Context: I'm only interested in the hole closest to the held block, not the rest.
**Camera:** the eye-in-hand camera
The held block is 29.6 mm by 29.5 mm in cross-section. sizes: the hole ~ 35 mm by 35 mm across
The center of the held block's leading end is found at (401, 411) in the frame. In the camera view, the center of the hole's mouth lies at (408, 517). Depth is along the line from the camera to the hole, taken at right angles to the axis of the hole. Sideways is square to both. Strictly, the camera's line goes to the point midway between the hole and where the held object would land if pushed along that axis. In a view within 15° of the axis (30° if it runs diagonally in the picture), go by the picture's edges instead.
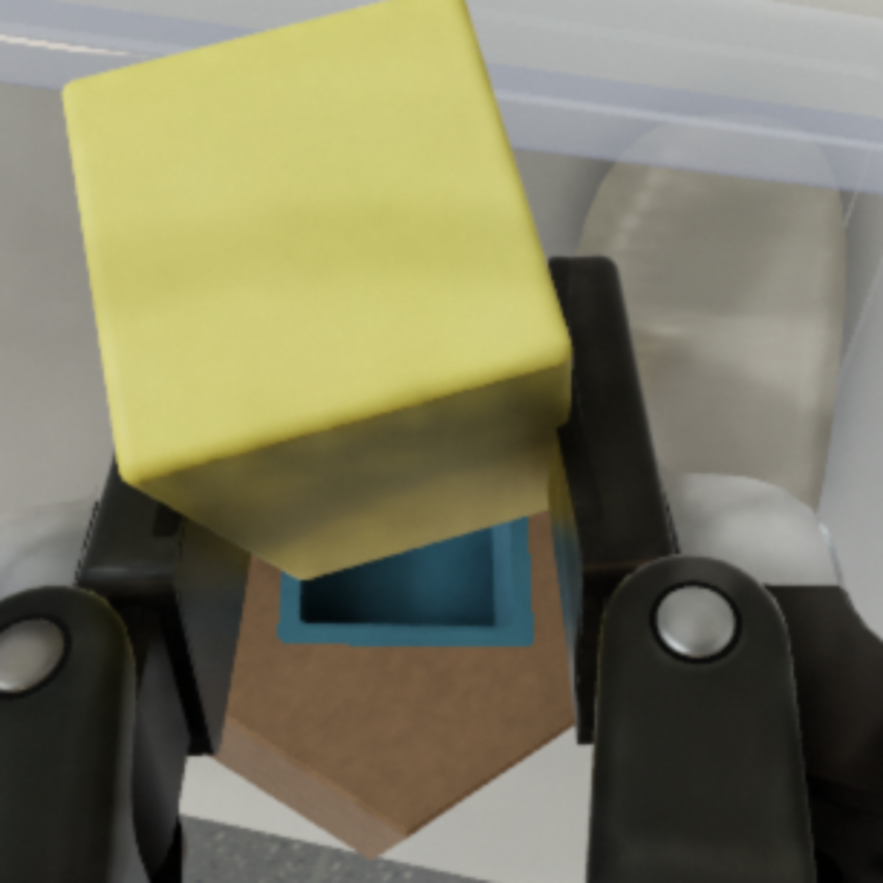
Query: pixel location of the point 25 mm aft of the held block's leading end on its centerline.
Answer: (371, 350)
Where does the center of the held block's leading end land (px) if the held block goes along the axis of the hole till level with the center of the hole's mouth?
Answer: (317, 598)
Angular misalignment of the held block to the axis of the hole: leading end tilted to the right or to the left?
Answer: Right
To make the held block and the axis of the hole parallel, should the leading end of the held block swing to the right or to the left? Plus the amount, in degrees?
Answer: 10.2° left
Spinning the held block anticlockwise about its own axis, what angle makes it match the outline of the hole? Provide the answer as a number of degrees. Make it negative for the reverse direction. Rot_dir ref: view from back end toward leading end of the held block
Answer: -14.2
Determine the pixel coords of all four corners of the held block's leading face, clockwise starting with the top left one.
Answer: (245, 323), (495, 255), (568, 505), (297, 584)
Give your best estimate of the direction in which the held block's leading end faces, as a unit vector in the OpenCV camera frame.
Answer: [0.04, 0.40, 0.92]
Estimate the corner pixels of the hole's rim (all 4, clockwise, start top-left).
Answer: (309, 413), (505, 424), (514, 627), (299, 622)
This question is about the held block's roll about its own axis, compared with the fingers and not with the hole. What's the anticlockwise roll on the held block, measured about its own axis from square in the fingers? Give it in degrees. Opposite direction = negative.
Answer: 12.7
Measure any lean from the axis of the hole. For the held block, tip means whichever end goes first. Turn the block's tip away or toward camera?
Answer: toward
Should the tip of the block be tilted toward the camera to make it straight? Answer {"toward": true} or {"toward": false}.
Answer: {"toward": true}
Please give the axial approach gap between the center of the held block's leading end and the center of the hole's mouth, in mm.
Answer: 77.6
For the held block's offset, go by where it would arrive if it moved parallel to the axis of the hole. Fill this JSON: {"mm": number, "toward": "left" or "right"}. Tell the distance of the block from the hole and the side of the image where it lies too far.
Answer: {"mm": 7.3, "toward": "left"}
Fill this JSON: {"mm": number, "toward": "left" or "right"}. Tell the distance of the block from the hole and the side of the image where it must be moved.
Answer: {"mm": 7.3, "toward": "right"}
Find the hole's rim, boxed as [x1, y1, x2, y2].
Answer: [299, 413, 514, 627]
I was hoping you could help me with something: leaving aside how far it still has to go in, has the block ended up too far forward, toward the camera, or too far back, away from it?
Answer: forward
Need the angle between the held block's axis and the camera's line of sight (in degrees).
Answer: 14.4
